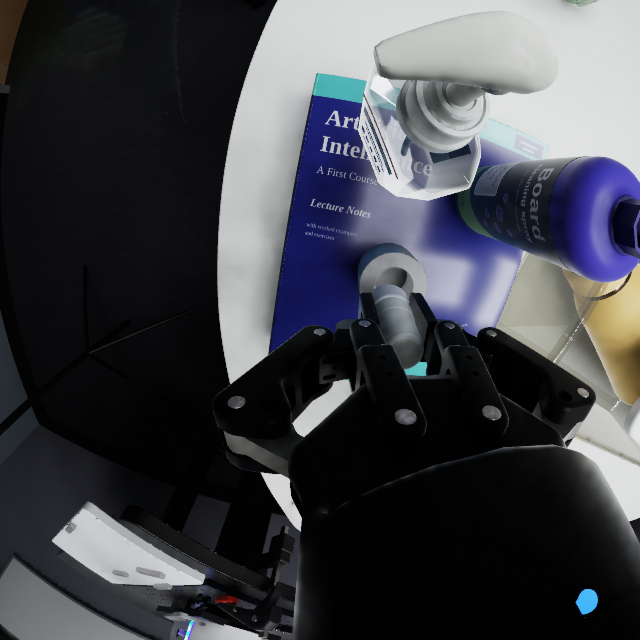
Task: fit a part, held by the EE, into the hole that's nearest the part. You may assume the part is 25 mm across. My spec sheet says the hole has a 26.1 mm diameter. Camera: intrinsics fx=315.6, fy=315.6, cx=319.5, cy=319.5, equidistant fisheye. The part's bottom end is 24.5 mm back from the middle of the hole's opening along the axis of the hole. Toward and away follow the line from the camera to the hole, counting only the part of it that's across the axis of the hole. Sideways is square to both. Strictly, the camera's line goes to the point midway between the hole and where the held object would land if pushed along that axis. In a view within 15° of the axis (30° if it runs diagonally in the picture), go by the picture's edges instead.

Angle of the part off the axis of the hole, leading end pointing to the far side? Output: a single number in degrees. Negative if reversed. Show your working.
If it were straight, the part would be seen about 22° from end-on
It's seen about 27° from end-on
Its tail end leans 27 - 22 = 5° to the far side, so its leading end points to the near side
So: -5
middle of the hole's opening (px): (393, 286)
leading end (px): (386, 304)
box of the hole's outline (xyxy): [373, 267, 413, 305]
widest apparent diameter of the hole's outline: 40 px
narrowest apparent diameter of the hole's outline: 38 px
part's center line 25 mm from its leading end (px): (394, 325)
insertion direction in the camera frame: [0.09, -0.40, 0.91]
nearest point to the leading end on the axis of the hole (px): (399, 299)
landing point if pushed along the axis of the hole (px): (382, 290)
